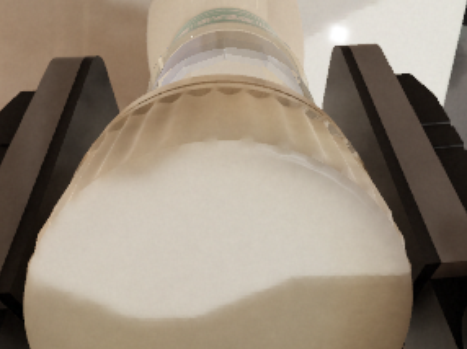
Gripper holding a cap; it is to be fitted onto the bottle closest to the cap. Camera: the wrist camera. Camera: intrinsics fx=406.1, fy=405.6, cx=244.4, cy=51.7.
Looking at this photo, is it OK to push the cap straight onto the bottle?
No. Move the cap 1.7 mm right and 1.7 mm farther from the camera. Then guide it straight on.
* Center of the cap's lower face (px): (224, 208)
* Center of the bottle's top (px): (231, 133)
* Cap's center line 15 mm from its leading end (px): (223, 289)
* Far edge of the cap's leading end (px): (228, 324)
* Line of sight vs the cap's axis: 34°
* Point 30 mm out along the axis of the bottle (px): (236, 223)
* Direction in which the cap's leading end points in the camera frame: [-0.05, -0.22, 0.97]
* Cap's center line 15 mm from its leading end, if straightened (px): (225, 291)
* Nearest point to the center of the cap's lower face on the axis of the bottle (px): (236, 217)
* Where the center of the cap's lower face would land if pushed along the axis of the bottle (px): (222, 126)
